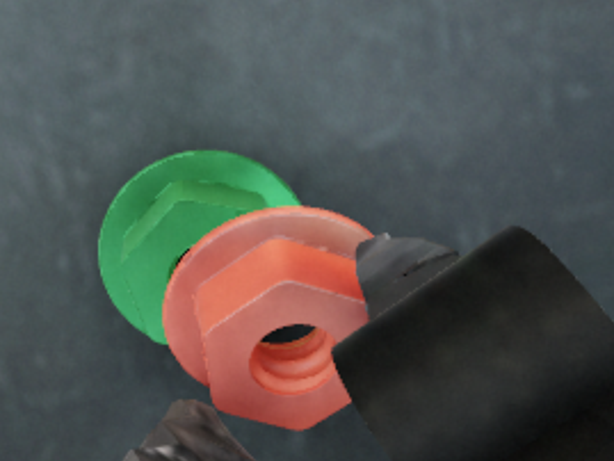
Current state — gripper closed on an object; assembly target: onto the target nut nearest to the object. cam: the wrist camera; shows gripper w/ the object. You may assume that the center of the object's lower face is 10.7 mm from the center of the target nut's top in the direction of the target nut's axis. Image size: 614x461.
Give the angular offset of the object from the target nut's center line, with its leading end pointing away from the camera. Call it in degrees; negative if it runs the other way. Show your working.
If it were straight, the object would be seen about 24° from end-on
It's seen about 38° from end-on
Its back end leans 38 - 24 = 14° away from the camera, so its leading end points toward the camera
Answer: -14
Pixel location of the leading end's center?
[281, 304]
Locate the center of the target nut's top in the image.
[208, 280]
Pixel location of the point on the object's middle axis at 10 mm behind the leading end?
[291, 347]
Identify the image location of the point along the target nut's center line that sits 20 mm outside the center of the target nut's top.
[213, 334]
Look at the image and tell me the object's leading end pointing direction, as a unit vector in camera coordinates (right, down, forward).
[-0.10, -0.58, 0.81]
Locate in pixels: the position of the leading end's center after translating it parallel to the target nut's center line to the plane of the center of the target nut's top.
[274, 277]
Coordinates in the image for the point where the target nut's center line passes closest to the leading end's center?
[210, 308]
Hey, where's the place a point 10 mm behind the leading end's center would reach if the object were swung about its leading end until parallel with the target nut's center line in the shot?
[287, 333]
